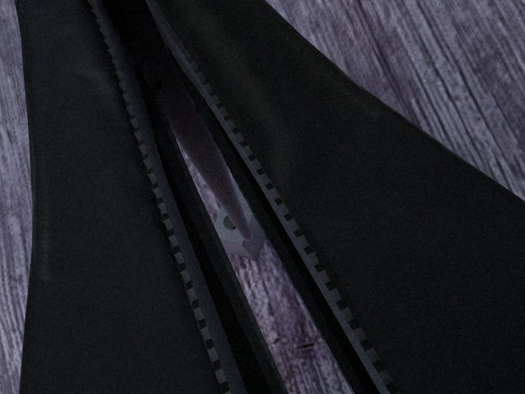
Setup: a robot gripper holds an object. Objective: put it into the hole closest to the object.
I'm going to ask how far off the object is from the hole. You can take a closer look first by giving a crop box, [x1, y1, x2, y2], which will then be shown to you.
[220, 180, 320, 280]
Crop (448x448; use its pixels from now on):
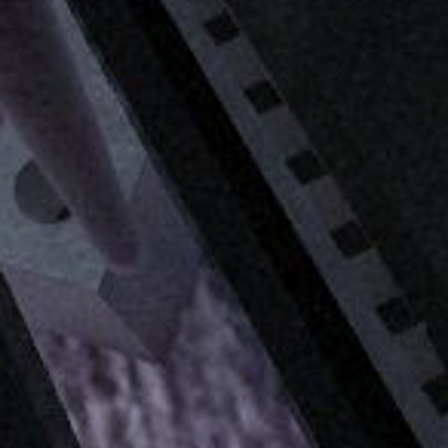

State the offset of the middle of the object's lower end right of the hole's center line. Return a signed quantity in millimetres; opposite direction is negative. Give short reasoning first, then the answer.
Bottom at (126, 258), hole at (49, 188)
Gap along the axis ≈ 0.5 mm
Pushed straight in, it lands at (128, 259)
Its miss has a component of 79.6 px right
Scale that way ≈ 10.39 px/mm
Offset = 79.6 / 10.39 = 7.7 mm
Final answer: 7.7

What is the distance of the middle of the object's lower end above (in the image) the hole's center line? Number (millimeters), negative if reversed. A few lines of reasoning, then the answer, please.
Bottom at (126, 258), hole at (49, 188)
Gap along the axis ≈ 0.5 mm
Pushed straight in, it lands at (128, 259)
Its miss has a component of 75.2 px down in the image
Scale that way ≈ 10.26 px/mm
Offset = 75.2 / 10.26 = 7.3 mm
Final answer: -7.3

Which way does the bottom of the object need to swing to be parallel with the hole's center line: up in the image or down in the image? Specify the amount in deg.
Down, 6°

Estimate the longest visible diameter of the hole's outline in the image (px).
74 px

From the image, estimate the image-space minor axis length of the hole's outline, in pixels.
69 px

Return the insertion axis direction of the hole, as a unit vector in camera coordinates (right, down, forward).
[0.17, 0.31, 0.94]
